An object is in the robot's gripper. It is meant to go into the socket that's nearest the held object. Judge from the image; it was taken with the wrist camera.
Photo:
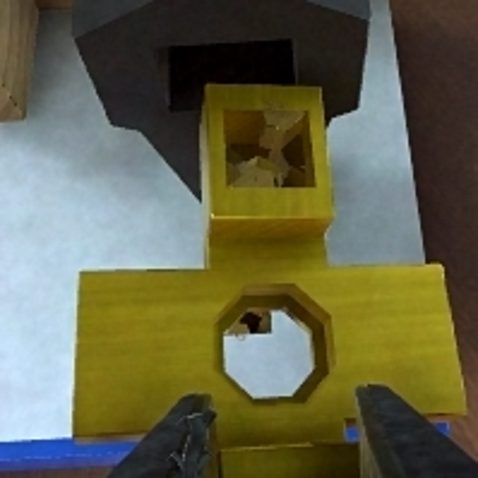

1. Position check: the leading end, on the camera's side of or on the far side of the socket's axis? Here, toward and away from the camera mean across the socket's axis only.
Far side

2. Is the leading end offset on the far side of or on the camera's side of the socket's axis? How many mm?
3.3 mm to the far side

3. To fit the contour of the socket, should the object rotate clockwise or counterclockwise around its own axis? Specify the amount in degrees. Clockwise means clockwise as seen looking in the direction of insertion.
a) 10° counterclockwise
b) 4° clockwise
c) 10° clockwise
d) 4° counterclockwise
a

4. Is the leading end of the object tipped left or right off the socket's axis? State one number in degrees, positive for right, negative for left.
-1
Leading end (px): x=258, y=108
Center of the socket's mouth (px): x=229, y=77
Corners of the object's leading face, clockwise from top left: x=205, y=82, x=321, y=85, x=304, y=132, x=199, y=130
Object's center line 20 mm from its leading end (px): x=267, y=237
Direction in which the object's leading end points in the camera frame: [-0.08, -0.89, 0.44]
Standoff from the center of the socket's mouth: 3.3 mm
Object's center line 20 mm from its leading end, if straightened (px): x=265, y=237
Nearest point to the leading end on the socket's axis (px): x=230, y=97
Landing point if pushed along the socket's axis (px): x=256, y=89
